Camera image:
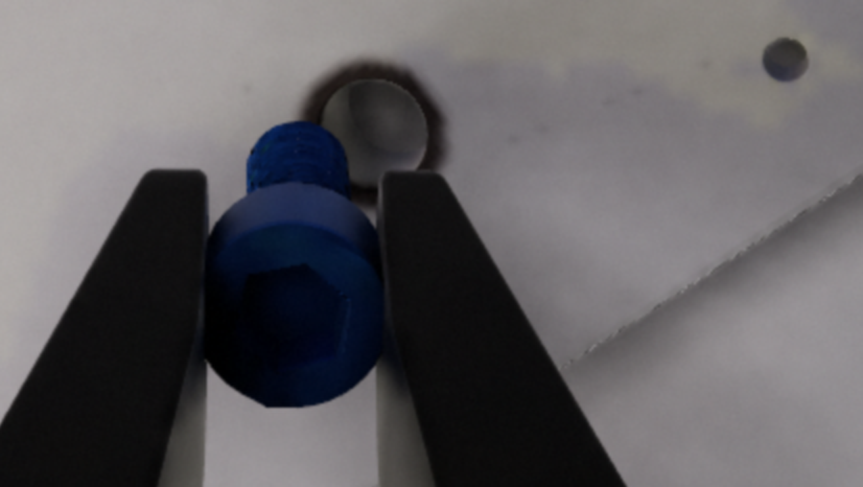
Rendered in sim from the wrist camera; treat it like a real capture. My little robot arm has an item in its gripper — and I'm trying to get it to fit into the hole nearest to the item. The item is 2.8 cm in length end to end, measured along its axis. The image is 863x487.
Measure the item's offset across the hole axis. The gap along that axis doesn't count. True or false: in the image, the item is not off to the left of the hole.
False
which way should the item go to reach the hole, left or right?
right
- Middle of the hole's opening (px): [371, 136]
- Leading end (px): [297, 167]
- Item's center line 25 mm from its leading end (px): [294, 297]
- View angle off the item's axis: 19°
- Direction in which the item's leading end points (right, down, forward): [0.02, -0.23, 0.97]
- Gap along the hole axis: 7.7 mm
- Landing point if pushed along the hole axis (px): [324, 137]
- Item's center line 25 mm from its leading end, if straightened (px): [192, 291]
